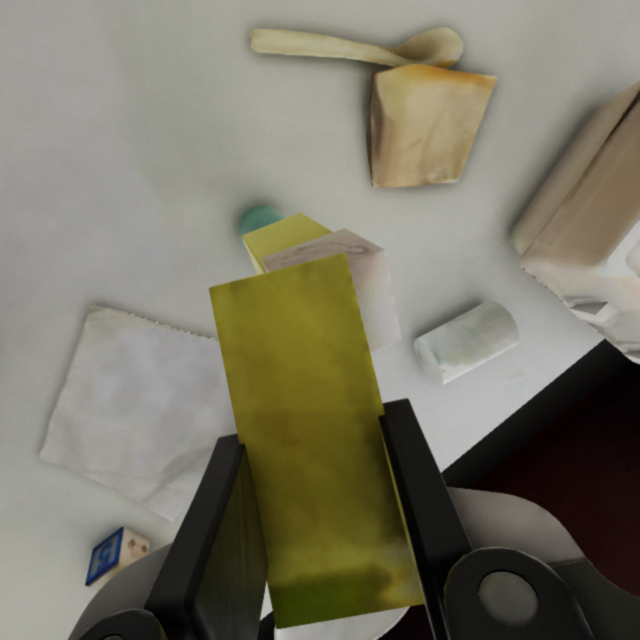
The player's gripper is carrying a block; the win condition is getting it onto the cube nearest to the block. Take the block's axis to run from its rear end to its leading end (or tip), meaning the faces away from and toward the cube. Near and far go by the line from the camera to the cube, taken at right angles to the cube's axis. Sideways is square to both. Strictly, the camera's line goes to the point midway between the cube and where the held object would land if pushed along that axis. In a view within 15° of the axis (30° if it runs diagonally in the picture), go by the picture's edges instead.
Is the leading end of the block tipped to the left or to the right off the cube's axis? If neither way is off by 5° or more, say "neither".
right

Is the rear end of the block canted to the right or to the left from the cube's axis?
left

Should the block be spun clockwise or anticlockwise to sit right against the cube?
anticlockwise

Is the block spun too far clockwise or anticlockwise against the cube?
clockwise

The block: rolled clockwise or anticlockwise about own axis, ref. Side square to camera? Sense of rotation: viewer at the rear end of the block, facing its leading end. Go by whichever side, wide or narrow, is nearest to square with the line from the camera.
anticlockwise

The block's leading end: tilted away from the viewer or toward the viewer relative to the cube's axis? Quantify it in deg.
away, 14°

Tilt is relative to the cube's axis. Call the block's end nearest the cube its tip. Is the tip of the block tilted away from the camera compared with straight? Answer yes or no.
yes

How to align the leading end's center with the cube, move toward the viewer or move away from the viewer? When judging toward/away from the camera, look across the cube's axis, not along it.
toward

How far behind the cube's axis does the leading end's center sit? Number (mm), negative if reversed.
+2.2

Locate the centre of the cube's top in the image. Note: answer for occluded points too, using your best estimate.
(347, 316)

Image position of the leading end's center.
(313, 395)

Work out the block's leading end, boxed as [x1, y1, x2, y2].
[209, 252, 400, 507]

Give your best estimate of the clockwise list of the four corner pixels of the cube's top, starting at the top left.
(278, 288), (386, 247), (404, 340), (311, 379)

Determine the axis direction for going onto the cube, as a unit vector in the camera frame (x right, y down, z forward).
[-0.30, -0.40, 0.87]

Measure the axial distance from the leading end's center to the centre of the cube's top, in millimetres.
16.3 mm
